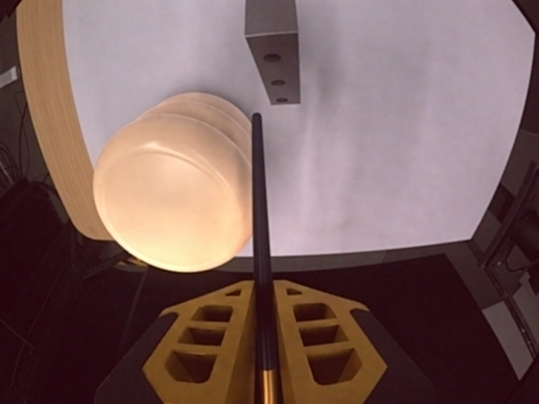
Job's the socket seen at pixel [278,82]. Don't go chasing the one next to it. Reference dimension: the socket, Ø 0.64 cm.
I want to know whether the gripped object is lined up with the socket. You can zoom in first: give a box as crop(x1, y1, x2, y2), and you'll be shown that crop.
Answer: crop(210, 60, 320, 170)
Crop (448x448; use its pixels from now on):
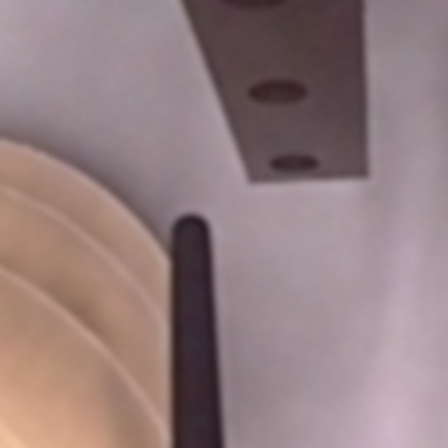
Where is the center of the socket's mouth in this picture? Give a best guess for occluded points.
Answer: x=277, y=92
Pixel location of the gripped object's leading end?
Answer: x=190, y=216
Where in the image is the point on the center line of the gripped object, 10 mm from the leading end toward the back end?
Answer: x=193, y=302
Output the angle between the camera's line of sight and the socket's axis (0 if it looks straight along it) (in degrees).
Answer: 64.2°
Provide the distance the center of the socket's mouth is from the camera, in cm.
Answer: 11.0 cm
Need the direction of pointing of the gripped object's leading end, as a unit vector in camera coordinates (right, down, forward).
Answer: [-0.04, -0.99, 0.11]
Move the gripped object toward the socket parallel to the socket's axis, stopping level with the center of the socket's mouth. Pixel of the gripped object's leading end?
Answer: x=189, y=102
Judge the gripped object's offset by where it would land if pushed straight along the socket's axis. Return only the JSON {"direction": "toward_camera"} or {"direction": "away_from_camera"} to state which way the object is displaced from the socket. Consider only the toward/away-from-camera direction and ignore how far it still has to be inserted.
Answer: {"direction": "away_from_camera"}
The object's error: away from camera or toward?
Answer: Away from the camera.
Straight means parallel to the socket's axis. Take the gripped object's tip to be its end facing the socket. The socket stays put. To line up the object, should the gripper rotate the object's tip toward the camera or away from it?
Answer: Rotate the tip 8.3° toward the camera.
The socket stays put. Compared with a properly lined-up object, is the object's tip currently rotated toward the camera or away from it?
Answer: The tip is rotated 8.3° away from the camera.
